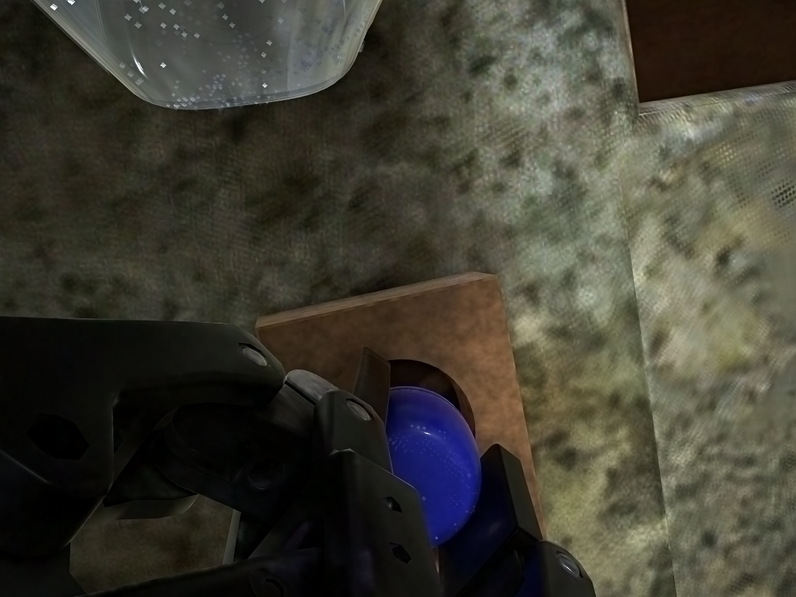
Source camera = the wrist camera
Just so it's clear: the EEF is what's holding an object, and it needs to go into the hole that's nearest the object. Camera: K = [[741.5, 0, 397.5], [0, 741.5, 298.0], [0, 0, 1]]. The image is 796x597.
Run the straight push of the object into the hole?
No. Tilt the object's back end 9.5° right and 7.6° up in the image, pivoting on its leading end. Then push it straight in.
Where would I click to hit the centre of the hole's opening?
(399, 436)
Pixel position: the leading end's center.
(405, 445)
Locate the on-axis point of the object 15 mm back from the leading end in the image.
(405, 474)
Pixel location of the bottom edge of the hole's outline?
(399, 513)
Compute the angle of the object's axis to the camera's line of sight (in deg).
23.0°
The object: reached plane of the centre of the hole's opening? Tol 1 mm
no
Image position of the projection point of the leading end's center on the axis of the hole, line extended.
(405, 445)
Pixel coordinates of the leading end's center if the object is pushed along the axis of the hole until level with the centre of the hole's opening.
(400, 436)
